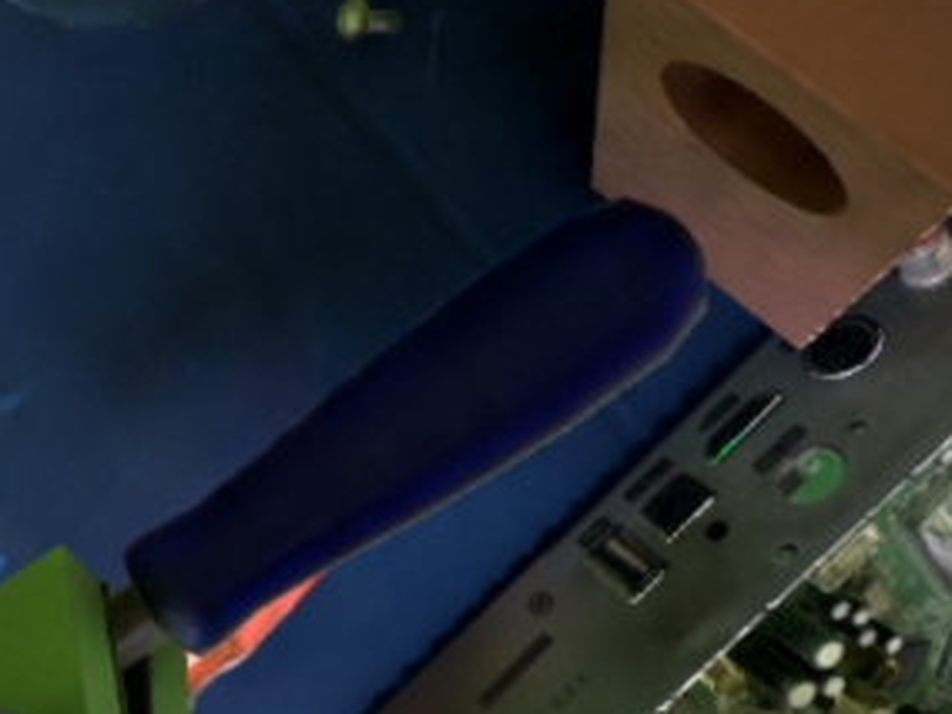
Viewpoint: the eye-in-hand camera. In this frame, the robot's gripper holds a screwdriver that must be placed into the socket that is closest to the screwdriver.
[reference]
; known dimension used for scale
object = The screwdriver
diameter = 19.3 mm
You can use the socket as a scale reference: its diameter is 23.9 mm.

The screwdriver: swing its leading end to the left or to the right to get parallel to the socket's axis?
Left

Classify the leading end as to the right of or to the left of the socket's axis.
Right

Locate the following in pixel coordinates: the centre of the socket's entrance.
(751, 139)

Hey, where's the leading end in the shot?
(684, 239)

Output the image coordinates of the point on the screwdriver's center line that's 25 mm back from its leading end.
(486, 376)

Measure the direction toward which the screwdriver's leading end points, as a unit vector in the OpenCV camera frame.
[0.81, -0.57, -0.15]

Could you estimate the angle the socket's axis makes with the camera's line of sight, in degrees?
73°

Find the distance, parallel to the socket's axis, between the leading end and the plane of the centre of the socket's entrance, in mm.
12.0 mm

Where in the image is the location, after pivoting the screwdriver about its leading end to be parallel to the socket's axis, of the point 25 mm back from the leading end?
(521, 416)

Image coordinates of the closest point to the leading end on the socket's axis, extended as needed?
(670, 227)

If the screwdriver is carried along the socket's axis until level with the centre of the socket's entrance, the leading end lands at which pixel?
(764, 151)
